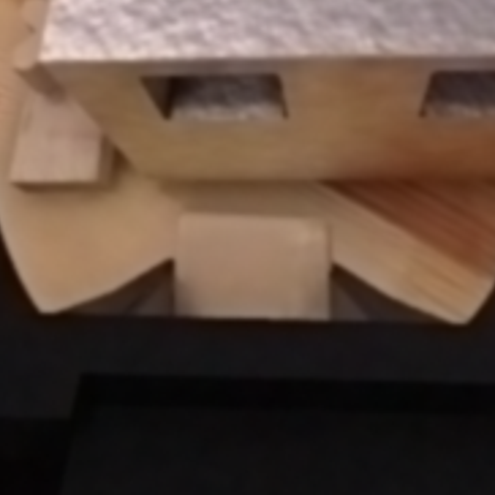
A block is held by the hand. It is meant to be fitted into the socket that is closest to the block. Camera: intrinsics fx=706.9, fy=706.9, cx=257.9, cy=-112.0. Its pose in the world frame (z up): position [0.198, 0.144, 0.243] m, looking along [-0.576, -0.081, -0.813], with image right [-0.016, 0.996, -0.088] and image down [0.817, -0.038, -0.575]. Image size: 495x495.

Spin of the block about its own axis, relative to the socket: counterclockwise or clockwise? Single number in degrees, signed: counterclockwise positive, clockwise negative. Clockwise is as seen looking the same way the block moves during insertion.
-12

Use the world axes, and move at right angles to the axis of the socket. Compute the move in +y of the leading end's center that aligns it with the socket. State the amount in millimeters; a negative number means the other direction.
-8

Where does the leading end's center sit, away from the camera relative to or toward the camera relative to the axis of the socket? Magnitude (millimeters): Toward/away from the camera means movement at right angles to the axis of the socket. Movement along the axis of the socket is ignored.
0 mm

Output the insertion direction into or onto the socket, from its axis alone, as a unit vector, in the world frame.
[-1.00, 0.00, 0.00]

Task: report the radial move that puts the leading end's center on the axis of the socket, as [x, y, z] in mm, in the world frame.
[0.0, -8.0, 0.6]

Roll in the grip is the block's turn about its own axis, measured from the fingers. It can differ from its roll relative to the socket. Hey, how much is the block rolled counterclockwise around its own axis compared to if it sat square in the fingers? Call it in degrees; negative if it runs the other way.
-6

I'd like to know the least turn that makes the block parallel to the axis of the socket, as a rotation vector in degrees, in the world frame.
[0, 1, 0]

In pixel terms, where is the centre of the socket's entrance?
(217, 98)

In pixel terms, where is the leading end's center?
(248, 228)

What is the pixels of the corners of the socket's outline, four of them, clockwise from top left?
(136, 75), (280, 73), (288, 118), (164, 120)

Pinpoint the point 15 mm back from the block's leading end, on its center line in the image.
(246, 310)

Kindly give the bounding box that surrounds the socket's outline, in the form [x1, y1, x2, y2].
[136, 73, 288, 120]

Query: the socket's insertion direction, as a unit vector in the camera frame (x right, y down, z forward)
[0.02, -0.82, 0.58]

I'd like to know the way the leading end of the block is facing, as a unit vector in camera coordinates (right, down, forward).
[0.02, -0.81, 0.59]

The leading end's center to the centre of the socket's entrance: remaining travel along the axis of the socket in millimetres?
28 mm

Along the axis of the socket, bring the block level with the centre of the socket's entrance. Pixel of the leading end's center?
(251, 99)

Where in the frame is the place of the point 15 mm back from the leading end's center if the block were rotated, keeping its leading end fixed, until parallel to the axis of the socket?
(247, 310)

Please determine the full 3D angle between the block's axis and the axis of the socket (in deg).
1°
